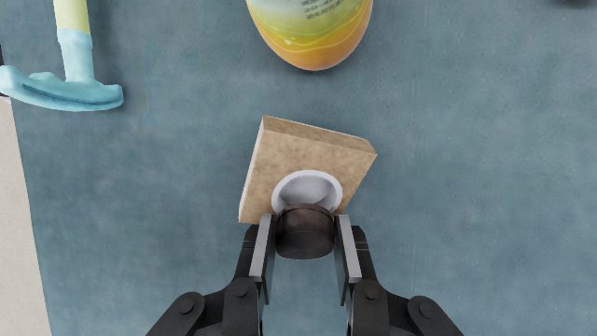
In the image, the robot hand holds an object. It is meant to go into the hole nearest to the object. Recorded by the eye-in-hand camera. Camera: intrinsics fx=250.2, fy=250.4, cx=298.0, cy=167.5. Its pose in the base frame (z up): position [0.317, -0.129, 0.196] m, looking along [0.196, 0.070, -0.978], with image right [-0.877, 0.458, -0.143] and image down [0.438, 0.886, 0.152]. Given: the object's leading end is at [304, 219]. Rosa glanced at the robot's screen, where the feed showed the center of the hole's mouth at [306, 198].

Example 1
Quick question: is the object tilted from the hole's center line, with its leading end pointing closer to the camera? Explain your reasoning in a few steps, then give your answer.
If it were straight, the object would be seen about 50° from end-on
It's seen about 56° from end-on
Its rear end leans 56 - 50 = 6° farther from the camera, so its leading end points closer to the camera
So: Yes

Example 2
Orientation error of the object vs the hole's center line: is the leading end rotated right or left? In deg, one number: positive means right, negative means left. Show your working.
Leading end at [304, 219]
10 mm back along its center line: [304, 236]
If it were straight, that would be at [306, 234]
The difference has a component of 2.7 px left
At about 1.94 px/mm, that's 2.7 / 1.94 = 1.4 mm
Its rear end leans asin(1.4 / 10) = 8° that way, so its leading end points right
So: 8

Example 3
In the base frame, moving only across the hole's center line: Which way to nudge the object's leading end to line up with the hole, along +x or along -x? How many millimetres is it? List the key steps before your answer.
Move right ≈ 3.6 mm, along [-0.95, 0.27, -0.18]
Move farther from the camera ≈ -10.3 mm, along [0.33, 0.80, -0.51]
x: 3.6 × -0.95 + -10.3 × 0.33 = -6.8 mm
So: 6.8 mm -x

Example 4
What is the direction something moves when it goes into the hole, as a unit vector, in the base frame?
[0.00, -0.54, -0.84]

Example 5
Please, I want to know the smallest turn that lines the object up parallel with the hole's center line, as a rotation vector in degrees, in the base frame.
[3, -8, 5]

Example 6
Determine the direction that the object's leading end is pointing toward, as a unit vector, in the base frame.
[-0.16, -0.58, -0.80]

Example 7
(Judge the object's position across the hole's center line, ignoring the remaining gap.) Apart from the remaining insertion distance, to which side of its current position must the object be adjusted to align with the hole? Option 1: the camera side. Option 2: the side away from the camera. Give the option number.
1

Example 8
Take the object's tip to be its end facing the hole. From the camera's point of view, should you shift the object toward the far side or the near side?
The near side

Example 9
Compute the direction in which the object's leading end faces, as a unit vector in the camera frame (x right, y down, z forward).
[0.00, -0.70, 0.71]

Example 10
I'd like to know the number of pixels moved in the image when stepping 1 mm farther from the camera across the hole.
1.3

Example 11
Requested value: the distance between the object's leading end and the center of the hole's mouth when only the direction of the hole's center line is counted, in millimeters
4.9

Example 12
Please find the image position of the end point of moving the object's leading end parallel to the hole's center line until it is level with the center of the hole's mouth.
[302, 212]
